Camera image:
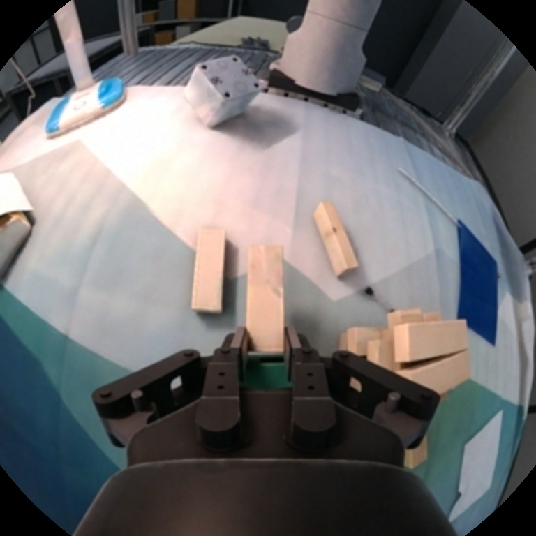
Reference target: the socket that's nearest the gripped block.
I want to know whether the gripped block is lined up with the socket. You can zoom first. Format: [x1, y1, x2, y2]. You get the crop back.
[180, 210, 360, 390]
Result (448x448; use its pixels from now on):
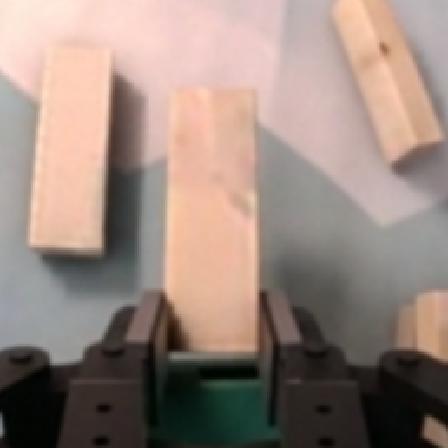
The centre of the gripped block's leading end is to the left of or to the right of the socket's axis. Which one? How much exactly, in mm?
9 mm left
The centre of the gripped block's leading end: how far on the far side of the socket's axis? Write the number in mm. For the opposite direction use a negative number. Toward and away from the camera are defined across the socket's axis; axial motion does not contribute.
-4
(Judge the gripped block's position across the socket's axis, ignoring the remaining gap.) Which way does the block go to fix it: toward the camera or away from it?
Away from the camera, 4 mm.
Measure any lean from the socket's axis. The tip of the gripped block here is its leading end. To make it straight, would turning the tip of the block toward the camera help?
No
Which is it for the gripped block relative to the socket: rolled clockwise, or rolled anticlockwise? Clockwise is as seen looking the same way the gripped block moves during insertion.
Clockwise
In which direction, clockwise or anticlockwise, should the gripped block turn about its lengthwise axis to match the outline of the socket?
Anticlockwise
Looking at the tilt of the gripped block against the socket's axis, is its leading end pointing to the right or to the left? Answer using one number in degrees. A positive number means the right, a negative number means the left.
1
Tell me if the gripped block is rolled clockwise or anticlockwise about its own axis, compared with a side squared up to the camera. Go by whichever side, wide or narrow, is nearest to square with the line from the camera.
Clockwise
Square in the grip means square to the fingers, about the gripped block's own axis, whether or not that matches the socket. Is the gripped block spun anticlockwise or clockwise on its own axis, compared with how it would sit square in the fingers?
Clockwise
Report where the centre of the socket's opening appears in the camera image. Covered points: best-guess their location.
[245, 372]
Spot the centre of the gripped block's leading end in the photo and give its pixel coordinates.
[212, 352]
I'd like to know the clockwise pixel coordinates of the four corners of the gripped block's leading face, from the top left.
[163, 352], [171, 351], [259, 352], [259, 352]
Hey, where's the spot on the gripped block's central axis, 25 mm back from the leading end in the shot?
[213, 262]
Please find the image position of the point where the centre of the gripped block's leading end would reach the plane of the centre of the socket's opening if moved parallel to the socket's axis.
[212, 375]
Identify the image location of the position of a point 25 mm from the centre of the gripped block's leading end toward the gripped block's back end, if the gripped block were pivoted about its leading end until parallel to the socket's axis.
[214, 261]
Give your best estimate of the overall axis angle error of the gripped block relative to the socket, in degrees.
11
